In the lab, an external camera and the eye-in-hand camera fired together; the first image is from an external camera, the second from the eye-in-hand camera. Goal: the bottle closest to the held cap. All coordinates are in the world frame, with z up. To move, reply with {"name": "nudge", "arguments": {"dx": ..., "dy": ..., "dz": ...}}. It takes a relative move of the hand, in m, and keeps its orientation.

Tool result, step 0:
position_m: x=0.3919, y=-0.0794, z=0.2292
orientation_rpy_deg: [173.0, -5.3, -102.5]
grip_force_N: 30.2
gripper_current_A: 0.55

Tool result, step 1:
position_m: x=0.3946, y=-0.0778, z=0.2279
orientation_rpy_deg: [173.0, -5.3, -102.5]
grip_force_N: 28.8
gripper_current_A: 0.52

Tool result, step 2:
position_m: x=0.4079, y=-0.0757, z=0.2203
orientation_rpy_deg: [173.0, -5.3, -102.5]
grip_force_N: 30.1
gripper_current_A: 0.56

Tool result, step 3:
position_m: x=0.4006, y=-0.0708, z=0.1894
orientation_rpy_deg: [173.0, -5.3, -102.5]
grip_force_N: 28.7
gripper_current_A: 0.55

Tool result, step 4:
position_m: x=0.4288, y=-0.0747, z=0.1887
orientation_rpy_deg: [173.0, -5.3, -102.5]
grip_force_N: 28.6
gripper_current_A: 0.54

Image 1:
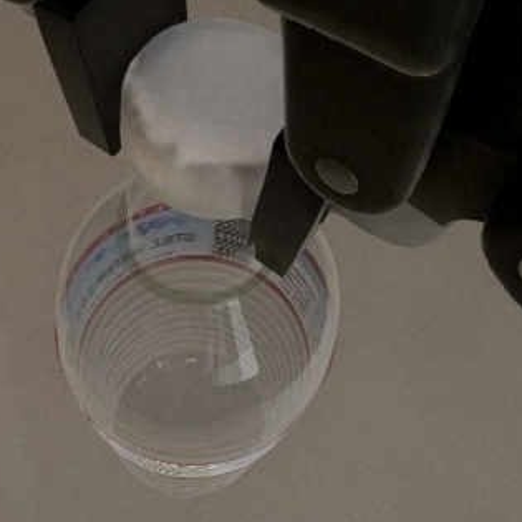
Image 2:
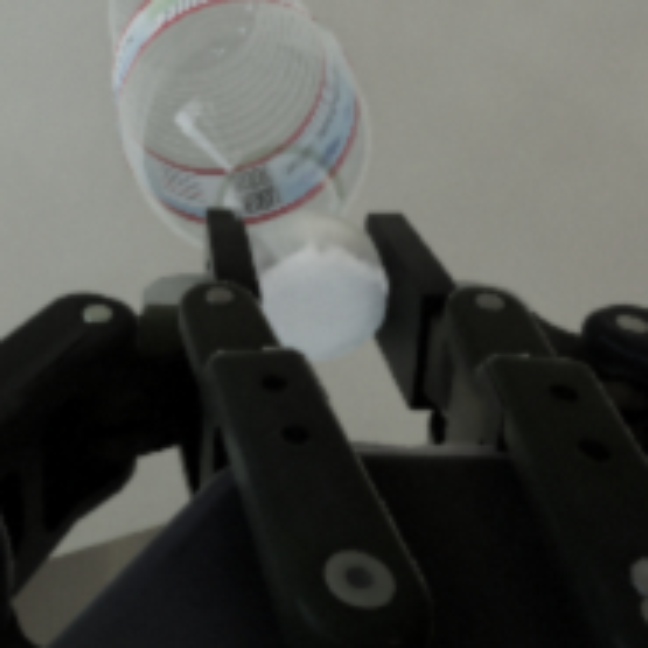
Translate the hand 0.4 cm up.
{"name": "nudge", "arguments": {"dx": 0.0000, "dy": 0.0000, "dz": 0.0040}}
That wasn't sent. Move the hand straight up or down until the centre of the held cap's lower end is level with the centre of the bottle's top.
{"name": "nudge", "arguments": {"dx": 0.0000, "dy": 0.0000, "dz": -0.0029}}
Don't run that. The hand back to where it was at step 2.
{"name": "nudge", "arguments": {"dx": -0.0209, "dy": -0.0010, "dz": 0.0316}}
